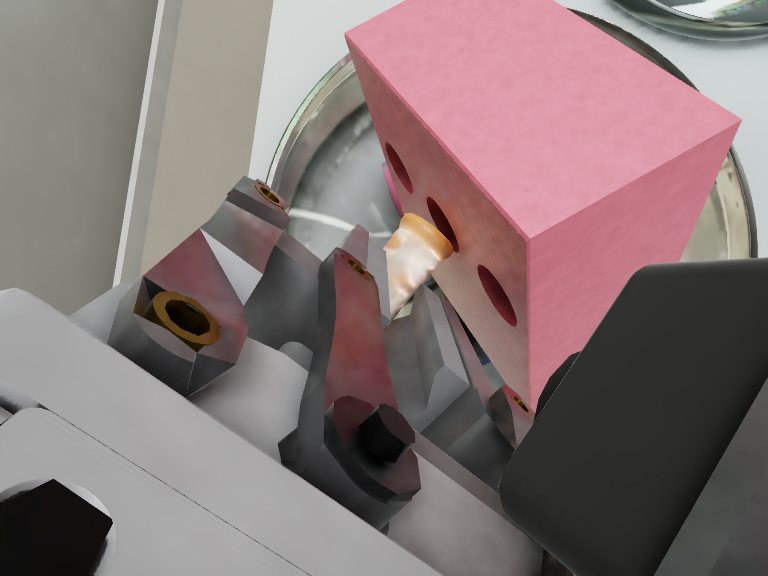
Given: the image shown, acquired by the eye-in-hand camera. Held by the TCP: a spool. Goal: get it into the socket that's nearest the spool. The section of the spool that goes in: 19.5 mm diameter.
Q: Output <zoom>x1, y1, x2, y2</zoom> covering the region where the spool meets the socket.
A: <zoom>360, 160, 500, 300</zoom>
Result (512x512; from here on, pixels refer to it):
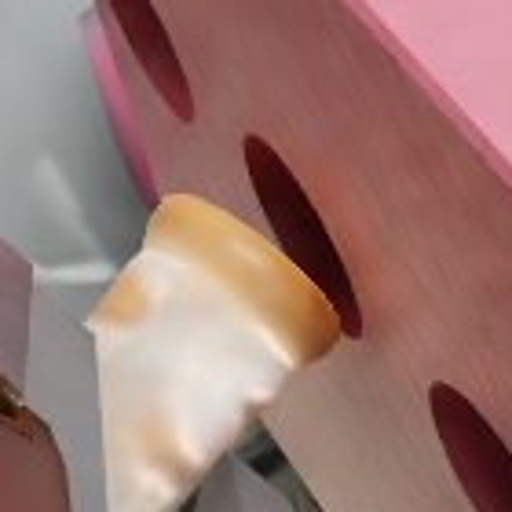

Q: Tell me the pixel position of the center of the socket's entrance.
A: [301, 237]

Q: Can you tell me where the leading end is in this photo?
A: [256, 263]

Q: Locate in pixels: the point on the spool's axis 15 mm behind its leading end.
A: [148, 396]

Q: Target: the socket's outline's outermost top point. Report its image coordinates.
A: [245, 134]

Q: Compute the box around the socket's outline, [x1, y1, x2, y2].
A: [243, 134, 362, 340]

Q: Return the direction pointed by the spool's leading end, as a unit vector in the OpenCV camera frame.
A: [0.63, -0.77, 0.08]

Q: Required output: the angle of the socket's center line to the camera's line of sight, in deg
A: 78

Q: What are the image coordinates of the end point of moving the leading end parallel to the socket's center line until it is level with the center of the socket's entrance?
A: [301, 238]

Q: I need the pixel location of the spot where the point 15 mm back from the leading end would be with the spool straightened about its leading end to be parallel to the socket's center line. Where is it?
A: [106, 347]

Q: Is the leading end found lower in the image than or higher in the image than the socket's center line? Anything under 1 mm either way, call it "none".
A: none

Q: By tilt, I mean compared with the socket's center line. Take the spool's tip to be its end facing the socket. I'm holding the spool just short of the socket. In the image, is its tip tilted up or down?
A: Up

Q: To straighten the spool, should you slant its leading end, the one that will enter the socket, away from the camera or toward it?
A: toward

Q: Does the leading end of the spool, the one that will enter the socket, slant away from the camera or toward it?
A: away
